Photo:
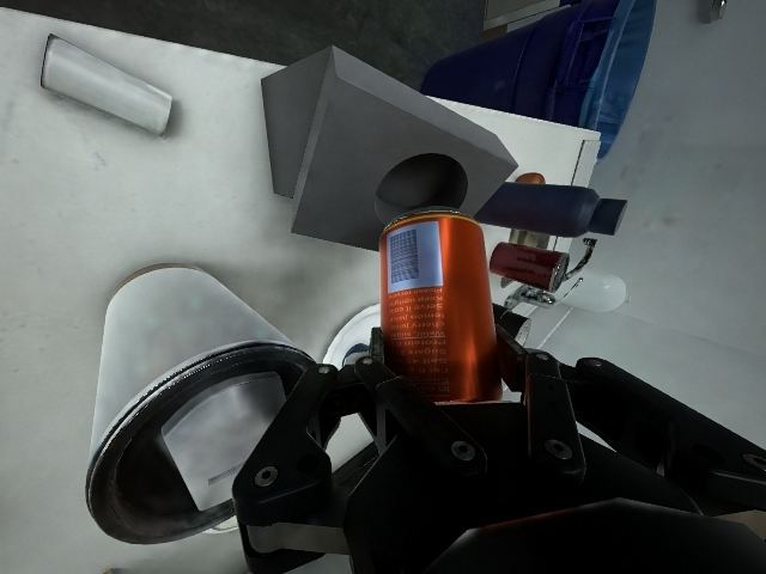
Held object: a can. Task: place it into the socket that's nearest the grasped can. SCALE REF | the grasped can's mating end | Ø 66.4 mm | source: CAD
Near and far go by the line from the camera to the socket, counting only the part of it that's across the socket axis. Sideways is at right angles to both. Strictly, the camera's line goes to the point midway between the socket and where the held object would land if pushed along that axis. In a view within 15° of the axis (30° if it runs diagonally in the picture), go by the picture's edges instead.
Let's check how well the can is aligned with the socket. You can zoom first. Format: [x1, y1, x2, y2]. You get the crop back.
[250, 70, 630, 450]
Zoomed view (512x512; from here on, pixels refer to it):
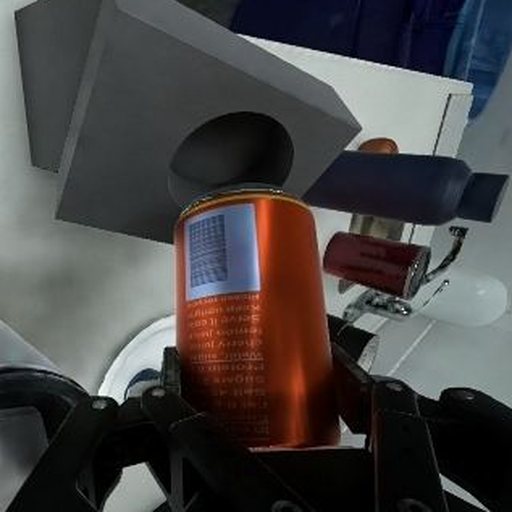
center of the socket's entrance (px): (230, 173)
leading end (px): (240, 210)
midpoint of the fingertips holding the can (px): (245, 358)
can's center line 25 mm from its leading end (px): (243, 259)
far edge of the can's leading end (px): (251, 231)
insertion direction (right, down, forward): [-0.14, -0.82, 0.56]
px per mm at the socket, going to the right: 1.9
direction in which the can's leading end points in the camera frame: [-0.01, -0.97, 0.25]
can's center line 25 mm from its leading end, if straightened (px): (254, 249)

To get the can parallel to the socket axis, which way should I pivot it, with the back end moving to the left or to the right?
right

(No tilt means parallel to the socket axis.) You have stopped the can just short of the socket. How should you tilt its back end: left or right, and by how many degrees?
Right, 14°

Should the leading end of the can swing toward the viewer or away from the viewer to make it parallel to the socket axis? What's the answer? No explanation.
away

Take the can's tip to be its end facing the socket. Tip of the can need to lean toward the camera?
No
